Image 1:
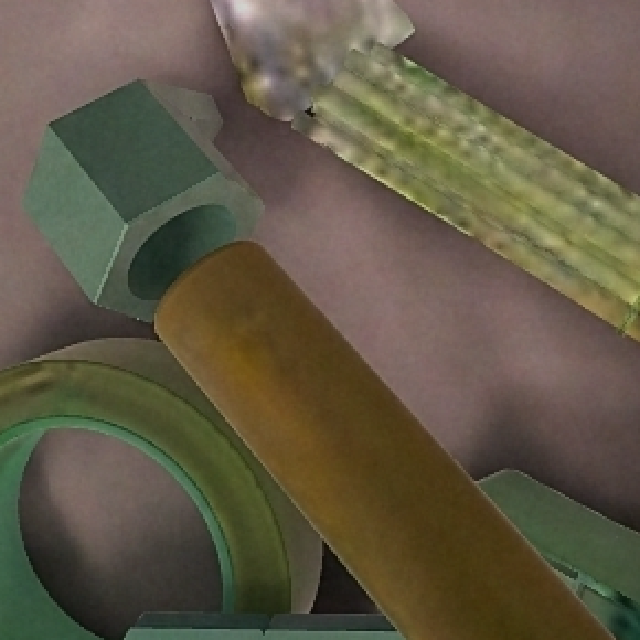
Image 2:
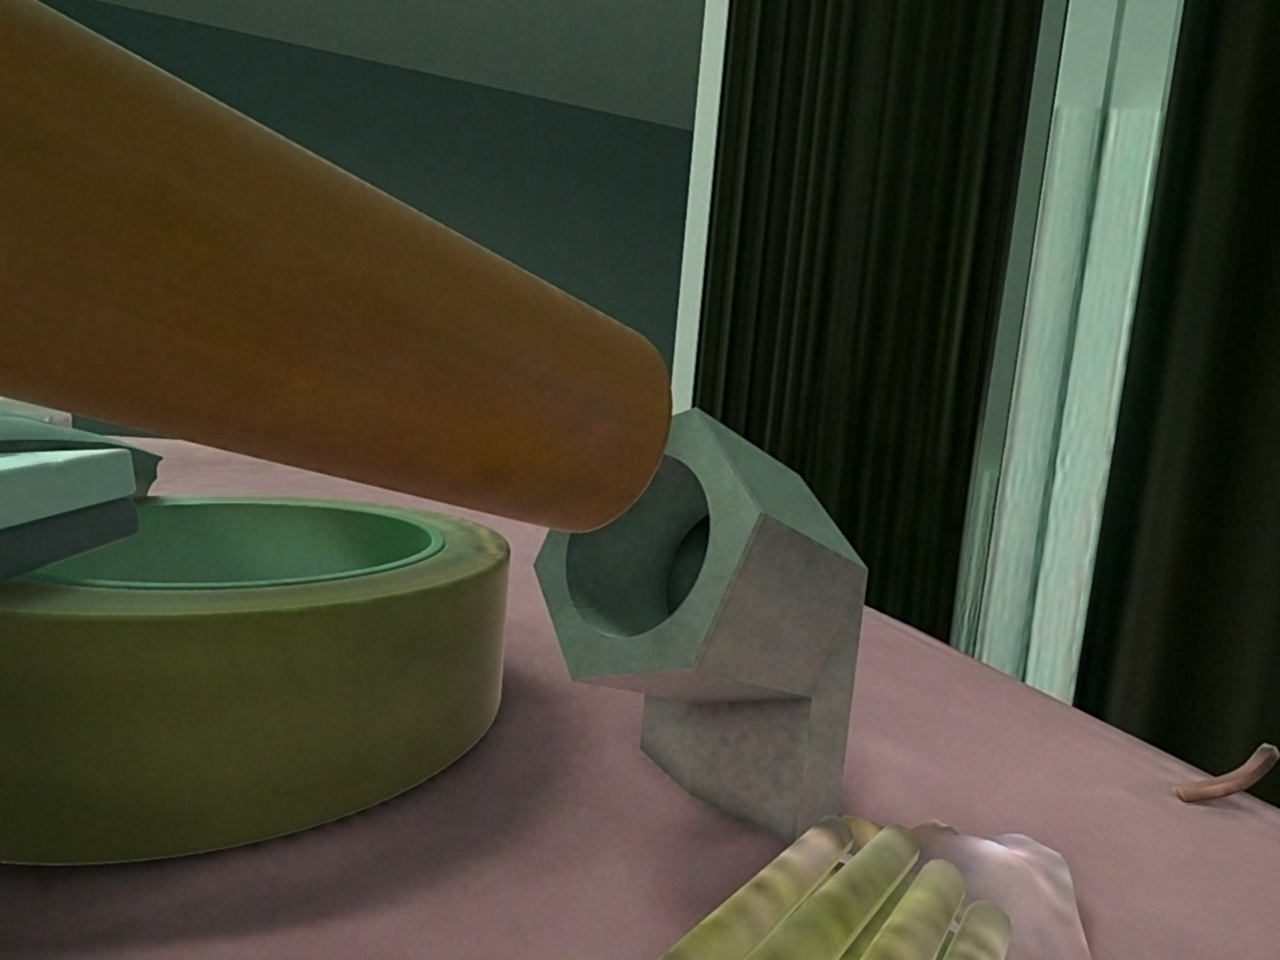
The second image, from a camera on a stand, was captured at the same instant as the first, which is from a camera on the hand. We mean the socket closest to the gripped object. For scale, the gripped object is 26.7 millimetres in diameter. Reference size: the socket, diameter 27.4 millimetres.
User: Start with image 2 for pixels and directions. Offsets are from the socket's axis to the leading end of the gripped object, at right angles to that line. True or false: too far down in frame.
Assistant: False

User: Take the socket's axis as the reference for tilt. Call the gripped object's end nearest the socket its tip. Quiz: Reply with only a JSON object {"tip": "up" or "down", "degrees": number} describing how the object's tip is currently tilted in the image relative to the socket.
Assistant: {"tip": "up", "degrees": 5.4}

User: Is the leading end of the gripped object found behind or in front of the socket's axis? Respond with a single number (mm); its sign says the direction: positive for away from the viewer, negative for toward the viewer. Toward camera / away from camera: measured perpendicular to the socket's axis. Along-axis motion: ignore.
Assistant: -2.1

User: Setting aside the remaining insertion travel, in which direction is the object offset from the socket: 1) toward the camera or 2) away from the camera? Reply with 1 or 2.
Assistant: 1

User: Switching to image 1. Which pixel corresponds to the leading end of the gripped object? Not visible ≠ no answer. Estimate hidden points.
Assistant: [206, 285]

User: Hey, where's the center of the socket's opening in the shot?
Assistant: [183, 253]

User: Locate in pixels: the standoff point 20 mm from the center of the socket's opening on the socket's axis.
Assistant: [236, 319]

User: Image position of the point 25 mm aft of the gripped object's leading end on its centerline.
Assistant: [287, 380]

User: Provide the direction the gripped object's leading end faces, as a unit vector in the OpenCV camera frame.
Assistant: [-0.62, -0.71, 0.32]

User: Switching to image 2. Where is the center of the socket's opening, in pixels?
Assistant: [632, 542]

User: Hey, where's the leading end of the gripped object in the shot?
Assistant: [599, 432]

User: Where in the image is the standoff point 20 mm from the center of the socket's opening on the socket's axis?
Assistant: [528, 500]

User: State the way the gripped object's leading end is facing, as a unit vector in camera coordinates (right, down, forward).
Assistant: [0.68, 0.23, 0.70]

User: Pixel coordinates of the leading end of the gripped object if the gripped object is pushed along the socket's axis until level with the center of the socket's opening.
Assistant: [675, 473]

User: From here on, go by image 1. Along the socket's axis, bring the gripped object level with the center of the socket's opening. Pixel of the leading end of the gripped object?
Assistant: [162, 231]

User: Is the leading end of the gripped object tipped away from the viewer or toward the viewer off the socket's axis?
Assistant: toward

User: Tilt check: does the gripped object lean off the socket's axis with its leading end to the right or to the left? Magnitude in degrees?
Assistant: 1.5° left
